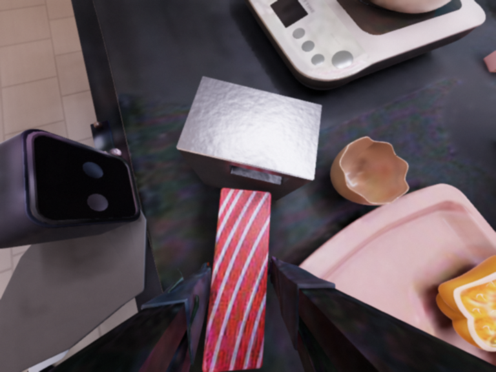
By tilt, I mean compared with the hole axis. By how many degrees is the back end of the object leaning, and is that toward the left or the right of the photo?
8°, toward the right.
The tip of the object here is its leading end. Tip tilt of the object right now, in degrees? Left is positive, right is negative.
+8°
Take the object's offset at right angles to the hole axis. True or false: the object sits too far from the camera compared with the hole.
True
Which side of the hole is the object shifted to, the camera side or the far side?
The far side, 13 mm.
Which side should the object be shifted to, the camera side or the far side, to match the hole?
The camera side, 13 mm.
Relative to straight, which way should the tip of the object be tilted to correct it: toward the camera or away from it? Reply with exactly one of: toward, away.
away
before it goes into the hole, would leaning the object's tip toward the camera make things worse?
yes
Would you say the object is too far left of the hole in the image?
Yes
